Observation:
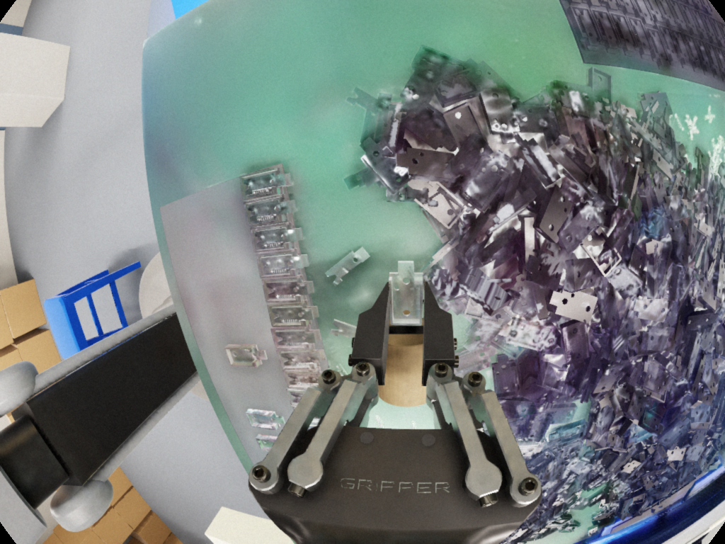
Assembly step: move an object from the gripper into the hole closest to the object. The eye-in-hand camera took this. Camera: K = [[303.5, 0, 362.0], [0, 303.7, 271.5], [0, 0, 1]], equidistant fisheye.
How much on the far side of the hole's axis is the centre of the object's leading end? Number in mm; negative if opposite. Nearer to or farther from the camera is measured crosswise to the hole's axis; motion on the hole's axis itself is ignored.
+0.7

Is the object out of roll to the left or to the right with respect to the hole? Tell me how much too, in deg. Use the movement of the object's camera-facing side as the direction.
0 degrees

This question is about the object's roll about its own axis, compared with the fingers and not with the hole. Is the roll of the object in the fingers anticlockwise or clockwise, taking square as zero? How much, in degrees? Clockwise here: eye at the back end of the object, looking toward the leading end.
2 degrees clockwise

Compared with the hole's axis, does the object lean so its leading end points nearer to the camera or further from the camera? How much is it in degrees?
10 degrees further

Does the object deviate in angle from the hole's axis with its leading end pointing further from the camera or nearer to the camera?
further

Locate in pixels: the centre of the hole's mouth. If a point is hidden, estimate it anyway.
(406, 329)

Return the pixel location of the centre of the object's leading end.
(406, 322)

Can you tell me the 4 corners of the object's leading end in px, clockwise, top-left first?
(391, 319), (422, 319), (422, 325), (390, 325)

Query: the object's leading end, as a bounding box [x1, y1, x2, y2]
[390, 319, 422, 325]

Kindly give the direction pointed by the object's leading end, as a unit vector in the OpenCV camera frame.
[0.08, 0.91, 0.41]

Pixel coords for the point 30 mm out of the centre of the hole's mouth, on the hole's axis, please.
(405, 281)

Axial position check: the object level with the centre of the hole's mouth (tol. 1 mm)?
no

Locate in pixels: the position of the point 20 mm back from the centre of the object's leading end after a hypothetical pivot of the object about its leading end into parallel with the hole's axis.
(405, 290)

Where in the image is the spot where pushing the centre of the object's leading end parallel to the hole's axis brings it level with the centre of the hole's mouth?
(406, 329)
